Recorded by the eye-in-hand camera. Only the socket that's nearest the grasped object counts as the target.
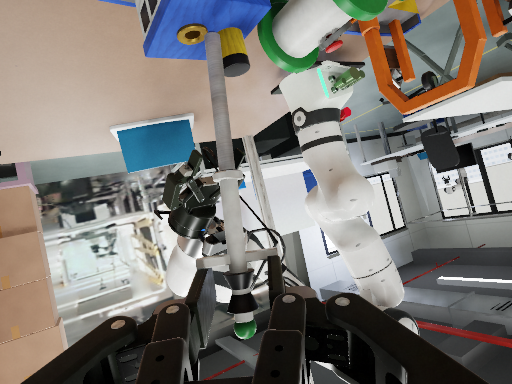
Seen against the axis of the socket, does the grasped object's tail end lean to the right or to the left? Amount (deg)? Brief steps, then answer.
Leading end at (211, 33)
50 mm back along its center line: (222, 128)
If it were straight, that would be at (234, 126)
The difference has a component of 12.0 px to the left
At about 1.99 px/mm, that's 12.0 / 1.99 = 6.0 mm
Its tail end leans asin(6.0 / 50) = 7° that way, so its leading end points to the right
Answer: 7 deg left
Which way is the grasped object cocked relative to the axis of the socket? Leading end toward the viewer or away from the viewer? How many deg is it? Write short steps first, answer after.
If it were straight, the grasped object would be seen about 60° from end-on
It's seen about 60° from end-on
Its tail end leans 60 - 60 = 0°
Answer: 0 deg
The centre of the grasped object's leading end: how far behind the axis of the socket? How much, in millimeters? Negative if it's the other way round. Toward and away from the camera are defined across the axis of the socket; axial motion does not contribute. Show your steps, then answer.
Leading end at (211, 33), socket at (193, 36)
Gap along the axis ≈ 5.9 mm
Pushed straight in, it lands at (208, 22)
Its miss has a component of 10.5 px toward the viewer
Scale that way ≈ 1.09 px/mm
Offset = 10.5 / 1.09 = 9.6 mm
Answer: -9.6
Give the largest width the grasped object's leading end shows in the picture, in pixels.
15
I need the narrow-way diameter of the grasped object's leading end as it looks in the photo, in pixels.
8
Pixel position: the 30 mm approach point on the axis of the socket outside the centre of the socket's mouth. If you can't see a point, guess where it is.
(205, 89)
